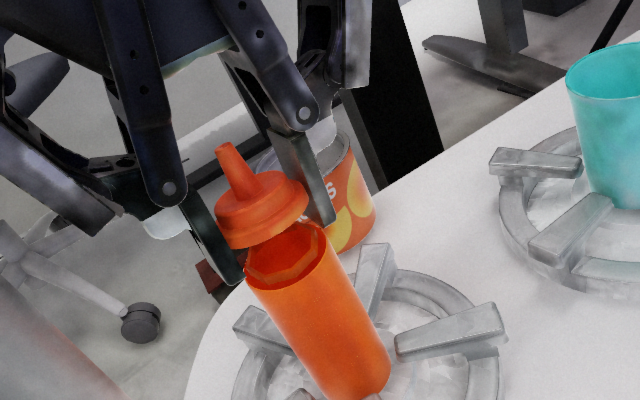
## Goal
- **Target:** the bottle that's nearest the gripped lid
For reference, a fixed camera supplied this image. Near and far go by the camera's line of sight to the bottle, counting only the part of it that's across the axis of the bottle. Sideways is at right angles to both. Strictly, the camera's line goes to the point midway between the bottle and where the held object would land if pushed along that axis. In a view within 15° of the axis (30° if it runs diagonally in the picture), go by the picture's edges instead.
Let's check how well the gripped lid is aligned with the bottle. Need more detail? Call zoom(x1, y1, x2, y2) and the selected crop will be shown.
zoom(140, 90, 380, 330)
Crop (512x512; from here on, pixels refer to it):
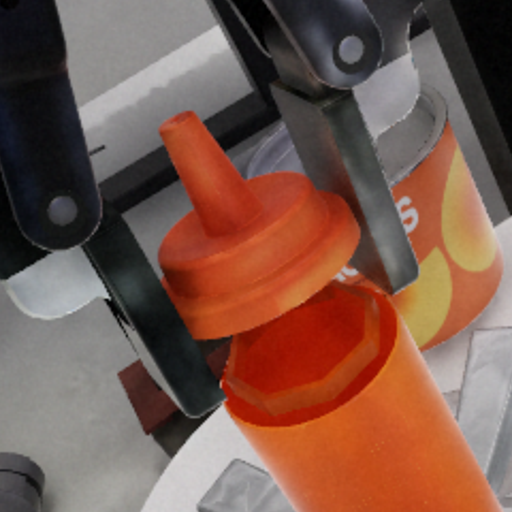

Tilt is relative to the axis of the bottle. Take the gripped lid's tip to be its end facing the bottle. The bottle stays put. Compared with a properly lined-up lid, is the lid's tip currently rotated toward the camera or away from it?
The tip is rotated 11° toward the camera.

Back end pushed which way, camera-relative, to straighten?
Toward the camera.

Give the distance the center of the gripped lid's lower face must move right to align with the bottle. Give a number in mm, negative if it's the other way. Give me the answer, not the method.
-0.2

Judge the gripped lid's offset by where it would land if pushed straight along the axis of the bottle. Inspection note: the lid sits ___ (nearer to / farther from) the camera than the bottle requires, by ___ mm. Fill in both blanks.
Nearer to, 3.3 mm

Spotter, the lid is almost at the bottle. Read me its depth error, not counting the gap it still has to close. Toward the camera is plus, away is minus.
+3.3 mm

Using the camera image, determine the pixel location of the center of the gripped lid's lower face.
(265, 275)

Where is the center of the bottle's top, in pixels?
(299, 337)

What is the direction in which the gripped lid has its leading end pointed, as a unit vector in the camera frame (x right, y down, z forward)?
[0.40, 0.83, 0.39]

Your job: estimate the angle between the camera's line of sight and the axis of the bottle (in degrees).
53

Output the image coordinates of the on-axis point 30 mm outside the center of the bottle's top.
(225, 208)

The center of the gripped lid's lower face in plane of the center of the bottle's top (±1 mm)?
No

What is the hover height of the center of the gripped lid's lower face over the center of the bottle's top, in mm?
17.1

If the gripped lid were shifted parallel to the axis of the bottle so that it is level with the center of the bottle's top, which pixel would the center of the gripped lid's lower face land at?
(306, 346)
